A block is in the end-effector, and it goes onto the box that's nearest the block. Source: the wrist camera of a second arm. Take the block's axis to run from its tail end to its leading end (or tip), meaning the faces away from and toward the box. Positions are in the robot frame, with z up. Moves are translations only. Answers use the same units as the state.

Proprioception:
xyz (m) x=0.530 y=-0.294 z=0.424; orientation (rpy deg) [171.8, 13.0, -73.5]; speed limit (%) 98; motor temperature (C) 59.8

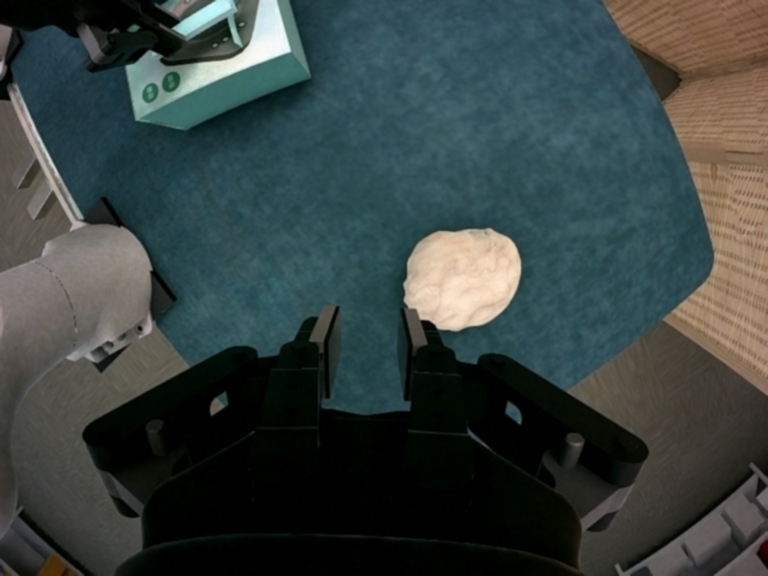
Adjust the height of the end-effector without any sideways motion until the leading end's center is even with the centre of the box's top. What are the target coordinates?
x=0.530 y=-0.294 z=0.400
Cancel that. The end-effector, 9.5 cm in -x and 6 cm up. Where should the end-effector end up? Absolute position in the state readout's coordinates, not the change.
x=0.435 y=-0.294 z=0.484
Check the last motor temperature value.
59.8 C
